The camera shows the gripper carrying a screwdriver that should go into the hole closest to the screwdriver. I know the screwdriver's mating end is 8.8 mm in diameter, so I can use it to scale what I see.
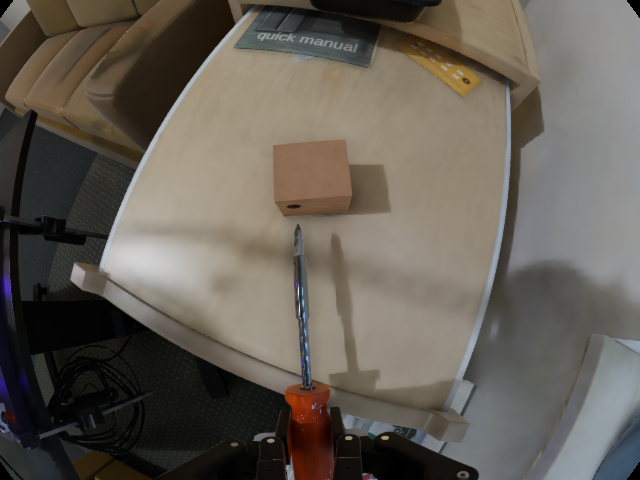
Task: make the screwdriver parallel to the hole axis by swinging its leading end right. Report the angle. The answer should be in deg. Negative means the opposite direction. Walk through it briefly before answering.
Leading end at (297, 224)
50 mm back along its center line: (301, 300)
If it were straight, that would be at (303, 300)
The difference has a component of 1.3 px left
At about 1.59 px/mm, that's 1.3 / 1.59 = 0.8 mm
Its back end leans asin(0.8 / 50) = 1° that way, so its leading end points right
Answer: -1
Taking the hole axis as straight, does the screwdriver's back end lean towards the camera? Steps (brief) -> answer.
If it were straight, the screwdriver would be seen about 77° from end-on
It's seen about 72° from end-on
Its back end leans 77 - 72 = 5° towards the camera, so its leading end points away from the camera
Answer: yes
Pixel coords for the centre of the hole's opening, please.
(293, 206)
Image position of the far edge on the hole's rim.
(293, 208)
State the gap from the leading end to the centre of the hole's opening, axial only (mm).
13.4 mm
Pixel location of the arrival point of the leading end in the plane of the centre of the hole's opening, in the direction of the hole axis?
(296, 204)
